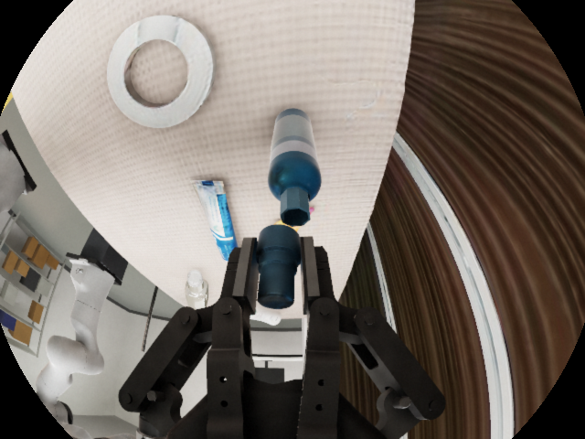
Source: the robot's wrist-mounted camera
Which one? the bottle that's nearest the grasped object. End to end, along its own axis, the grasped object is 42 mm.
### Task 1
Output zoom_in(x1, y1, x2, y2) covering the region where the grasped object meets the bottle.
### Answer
zoom_in(190, 190, 350, 350)
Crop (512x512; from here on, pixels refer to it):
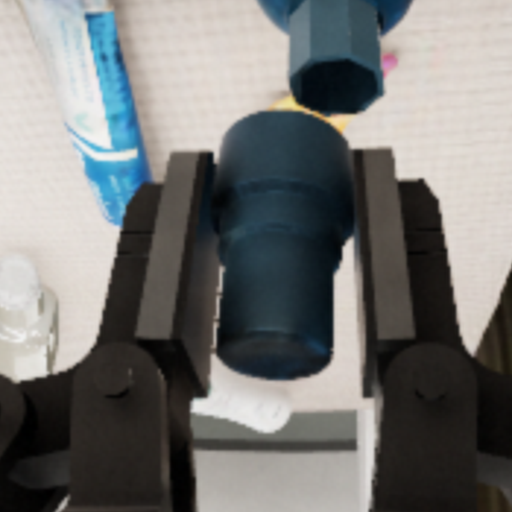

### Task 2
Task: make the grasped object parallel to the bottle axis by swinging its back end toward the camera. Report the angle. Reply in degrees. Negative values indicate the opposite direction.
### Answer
-7.4

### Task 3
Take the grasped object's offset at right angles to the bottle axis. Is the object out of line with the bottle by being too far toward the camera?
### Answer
No

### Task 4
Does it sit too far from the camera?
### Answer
Yes.

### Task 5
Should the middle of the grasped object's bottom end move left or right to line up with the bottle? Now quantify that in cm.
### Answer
0.95 cm right

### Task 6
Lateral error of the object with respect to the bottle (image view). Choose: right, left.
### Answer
Left
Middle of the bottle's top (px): (337, 87)
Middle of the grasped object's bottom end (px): (286, 153)
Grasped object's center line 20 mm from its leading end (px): (283, 242)
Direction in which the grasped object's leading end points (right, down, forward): [-0.02, -0.68, 0.74]

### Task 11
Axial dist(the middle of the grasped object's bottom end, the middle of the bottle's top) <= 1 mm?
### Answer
No
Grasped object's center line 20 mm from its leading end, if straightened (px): (283, 250)
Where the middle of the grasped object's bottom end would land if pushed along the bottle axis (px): (287, 104)
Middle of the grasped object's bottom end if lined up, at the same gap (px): (338, 136)
